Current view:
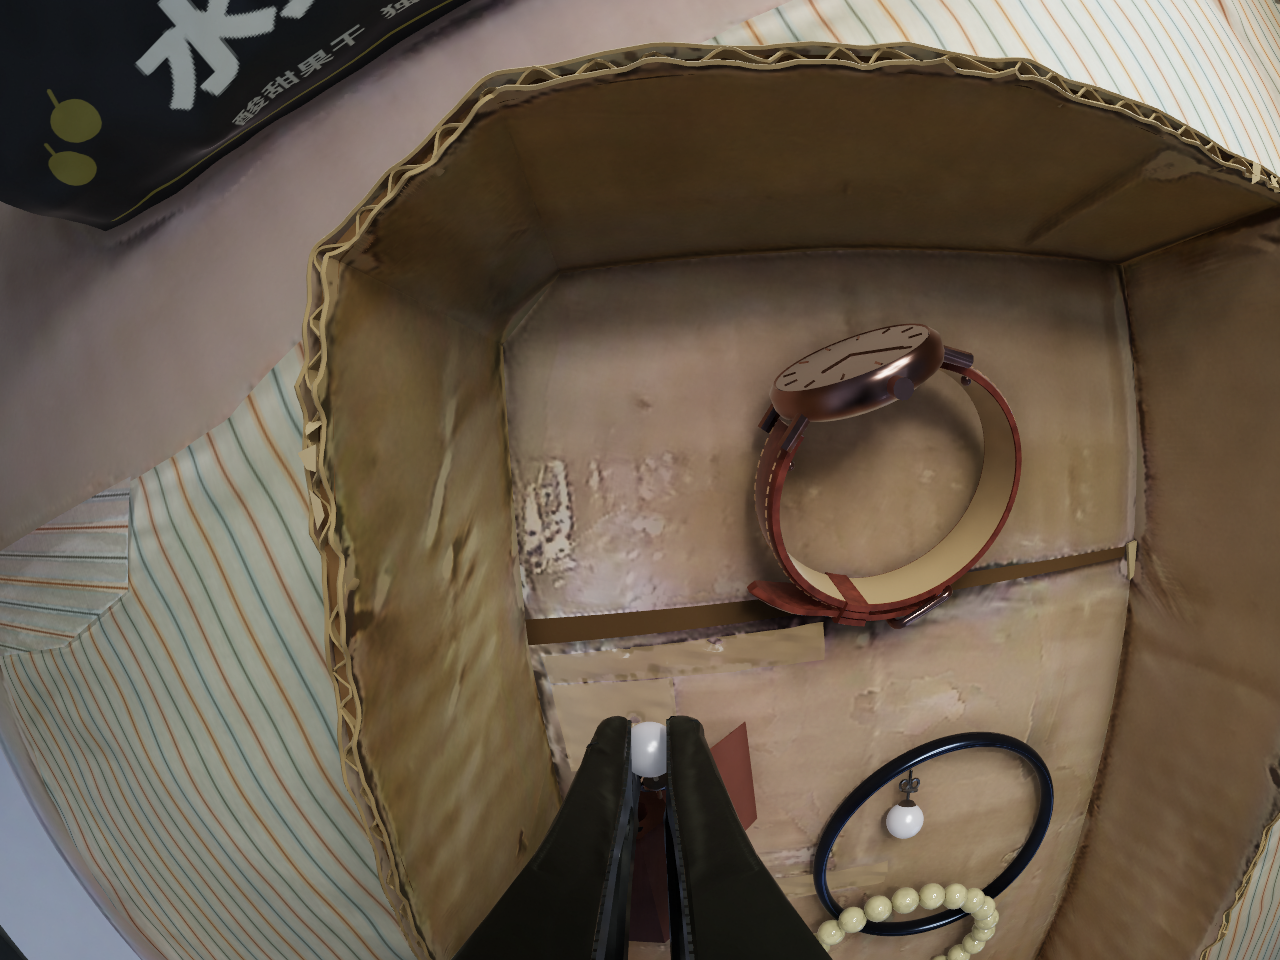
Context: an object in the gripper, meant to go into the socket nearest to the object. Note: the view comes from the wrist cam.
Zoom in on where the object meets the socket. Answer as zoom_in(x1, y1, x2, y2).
zoom_in(590, 630, 790, 830)
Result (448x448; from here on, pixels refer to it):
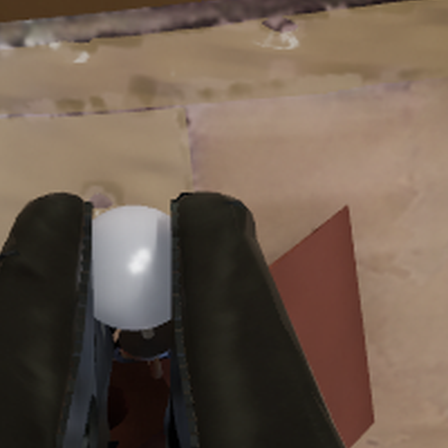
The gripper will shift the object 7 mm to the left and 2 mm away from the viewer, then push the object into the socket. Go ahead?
Not yet. Swing the object's back end 16.4 deg away from the viewer, pivoting on its leading end. Then make that move, and slide it straight in.
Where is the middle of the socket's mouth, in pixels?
(80, 410)
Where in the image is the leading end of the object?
(157, 376)
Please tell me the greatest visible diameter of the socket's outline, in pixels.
99 px
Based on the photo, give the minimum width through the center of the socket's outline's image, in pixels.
56 px
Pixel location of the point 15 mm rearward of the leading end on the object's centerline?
(130, 254)
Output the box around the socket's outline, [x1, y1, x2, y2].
[31, 382, 129, 440]
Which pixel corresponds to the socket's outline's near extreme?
(85, 439)
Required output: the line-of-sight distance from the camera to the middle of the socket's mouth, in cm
11.7 cm
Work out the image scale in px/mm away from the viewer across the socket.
6.8
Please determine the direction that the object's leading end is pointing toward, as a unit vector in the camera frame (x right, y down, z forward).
[0.15, 0.92, 0.37]
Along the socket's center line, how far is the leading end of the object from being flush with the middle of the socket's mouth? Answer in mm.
4 mm
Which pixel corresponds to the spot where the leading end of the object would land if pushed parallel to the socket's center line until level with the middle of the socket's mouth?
(164, 410)
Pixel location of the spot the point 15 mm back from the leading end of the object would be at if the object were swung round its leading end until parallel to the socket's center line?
(126, 220)
